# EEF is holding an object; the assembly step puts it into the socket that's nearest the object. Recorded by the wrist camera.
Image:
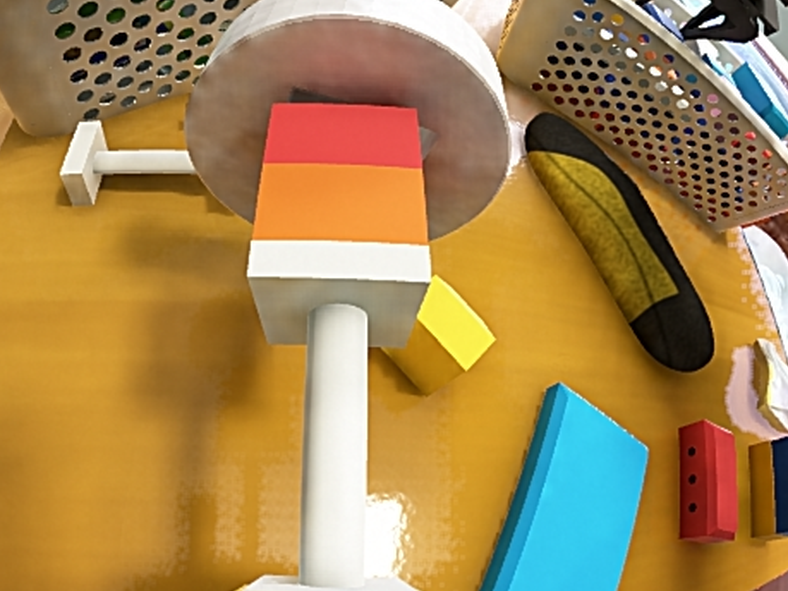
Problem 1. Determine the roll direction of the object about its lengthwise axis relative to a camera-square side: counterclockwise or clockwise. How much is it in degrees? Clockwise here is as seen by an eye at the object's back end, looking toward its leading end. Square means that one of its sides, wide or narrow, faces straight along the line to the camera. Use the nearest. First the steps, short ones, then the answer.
Across its leading end, its midline runs from (278, 151) to (406, 155)
Square to the camera, that would run from (278, 151) to (406, 155)
So it's rolled about 0°
Final answer: 0°
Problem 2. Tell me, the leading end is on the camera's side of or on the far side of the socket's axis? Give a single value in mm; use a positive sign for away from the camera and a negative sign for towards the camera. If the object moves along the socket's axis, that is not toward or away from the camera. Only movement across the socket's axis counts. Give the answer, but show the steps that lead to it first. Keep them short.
Leading end at (342, 151), socket at (344, 159)
Gap along the axis ≈ 4.3 mm
Pushed straight in, it lands at (344, 140)
Its miss has a component of 17.8 px towards the camera
Scale that way ≈ 2.76 px/mm
Offset = 17.8 / 2.76 = 6.4 mm
Final answer: -6.4
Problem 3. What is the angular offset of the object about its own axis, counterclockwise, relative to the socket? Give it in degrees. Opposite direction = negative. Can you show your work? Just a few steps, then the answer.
Across its leading end, its midline runs from (278, 151) to (406, 155)
Matched to the socket, that would run from (279, 138) to (402, 166)
So it's rolled about 16° counterclockwise
Final answer: 16
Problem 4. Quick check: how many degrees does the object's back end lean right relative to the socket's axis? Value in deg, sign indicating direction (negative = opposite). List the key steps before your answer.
Leading end at (342, 151)
50 mm back along its center line: (337, 334)
If it were straight, that would be at (316, 327)
The difference has a component of 21.9 px right
At about 5.09 px/mm, that's 21.9 / 5.09 = 4.3 mm
Its back end leans asin(4.3 / 50) = 5° that way, so its leading end points left
Final answer: 5
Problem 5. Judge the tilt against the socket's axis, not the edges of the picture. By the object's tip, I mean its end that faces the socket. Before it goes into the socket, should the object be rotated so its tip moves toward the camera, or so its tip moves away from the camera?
It should be rotated so its tip moves away from the camera.
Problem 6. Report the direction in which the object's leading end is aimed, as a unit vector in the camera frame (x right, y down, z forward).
[0.02, -0.97, 0.24]
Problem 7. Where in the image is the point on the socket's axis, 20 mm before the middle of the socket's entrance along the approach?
(335, 214)
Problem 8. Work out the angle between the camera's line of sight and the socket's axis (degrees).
43°
